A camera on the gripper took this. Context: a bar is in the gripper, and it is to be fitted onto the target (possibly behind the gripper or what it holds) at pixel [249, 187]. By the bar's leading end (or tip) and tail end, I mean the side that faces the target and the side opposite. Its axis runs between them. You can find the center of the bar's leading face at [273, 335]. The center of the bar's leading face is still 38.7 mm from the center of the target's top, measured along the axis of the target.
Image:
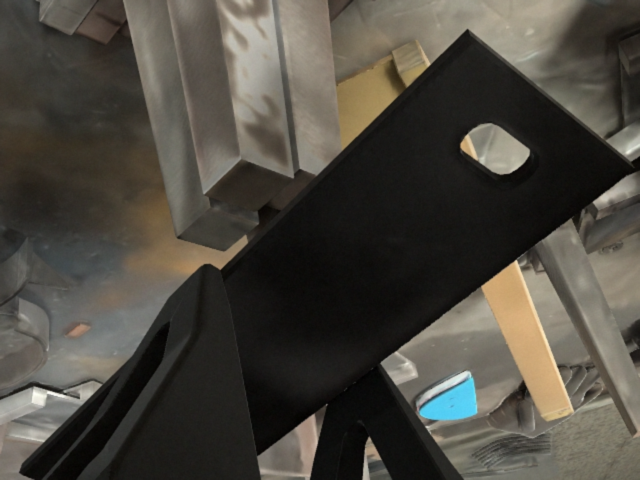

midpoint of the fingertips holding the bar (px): [280, 330]
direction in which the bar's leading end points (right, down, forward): [-0.02, -0.63, 0.78]
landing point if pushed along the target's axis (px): [251, 194]

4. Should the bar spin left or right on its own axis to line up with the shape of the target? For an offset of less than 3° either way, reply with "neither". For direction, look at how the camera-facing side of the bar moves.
neither

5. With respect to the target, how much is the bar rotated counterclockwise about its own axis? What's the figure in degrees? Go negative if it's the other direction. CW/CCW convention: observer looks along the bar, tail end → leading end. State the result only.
-1

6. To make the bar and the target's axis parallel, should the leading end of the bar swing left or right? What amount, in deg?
left, 8°

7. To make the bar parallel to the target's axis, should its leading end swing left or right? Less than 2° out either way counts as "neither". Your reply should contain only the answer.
left

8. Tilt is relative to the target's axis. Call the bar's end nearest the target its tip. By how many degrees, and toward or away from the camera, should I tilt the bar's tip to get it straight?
20 degrees, toward the camera.

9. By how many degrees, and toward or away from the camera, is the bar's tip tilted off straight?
20 degrees, away from the camera.

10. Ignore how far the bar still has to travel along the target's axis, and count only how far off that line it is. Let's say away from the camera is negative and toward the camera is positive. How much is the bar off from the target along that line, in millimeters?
-3.1 mm
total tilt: 21°
